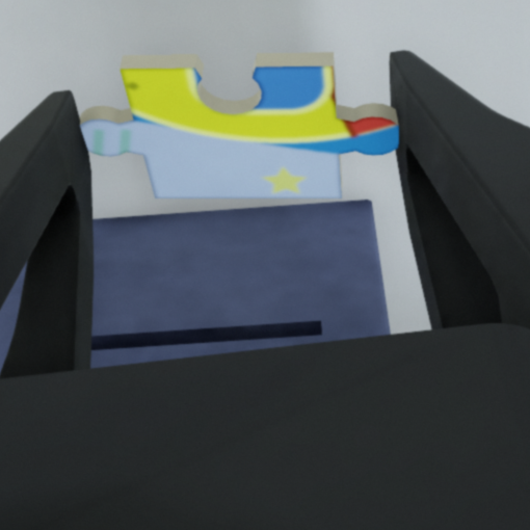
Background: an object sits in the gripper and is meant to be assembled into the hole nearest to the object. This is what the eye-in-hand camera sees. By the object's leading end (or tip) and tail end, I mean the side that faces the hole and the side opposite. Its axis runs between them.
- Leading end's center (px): (248, 191)
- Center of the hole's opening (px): (181, 337)
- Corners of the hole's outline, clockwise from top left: (43, 339), (321, 320), (322, 334), (41, 353)
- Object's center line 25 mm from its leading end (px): (229, 78)
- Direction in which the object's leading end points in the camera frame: [0.09, 0.63, 0.77]
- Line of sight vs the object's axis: 39.2°
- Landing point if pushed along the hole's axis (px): (264, 333)
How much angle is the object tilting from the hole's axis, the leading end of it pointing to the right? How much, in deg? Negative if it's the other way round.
2.6
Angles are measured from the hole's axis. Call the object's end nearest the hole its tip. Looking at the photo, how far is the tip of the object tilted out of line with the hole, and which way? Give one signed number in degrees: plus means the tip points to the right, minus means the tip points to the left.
2.6°
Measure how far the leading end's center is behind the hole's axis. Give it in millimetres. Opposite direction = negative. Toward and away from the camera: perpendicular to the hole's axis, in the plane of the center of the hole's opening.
-2.2
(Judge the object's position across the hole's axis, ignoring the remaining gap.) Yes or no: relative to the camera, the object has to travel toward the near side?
No
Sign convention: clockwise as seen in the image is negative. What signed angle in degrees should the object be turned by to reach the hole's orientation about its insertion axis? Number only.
6.4
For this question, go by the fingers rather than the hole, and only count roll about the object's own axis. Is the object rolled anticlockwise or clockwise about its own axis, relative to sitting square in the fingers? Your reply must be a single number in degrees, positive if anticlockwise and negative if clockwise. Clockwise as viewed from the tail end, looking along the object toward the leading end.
-8.7
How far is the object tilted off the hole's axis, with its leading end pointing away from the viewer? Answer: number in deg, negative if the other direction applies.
11.7
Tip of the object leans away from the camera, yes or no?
Yes
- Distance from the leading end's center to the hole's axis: 14.3 mm
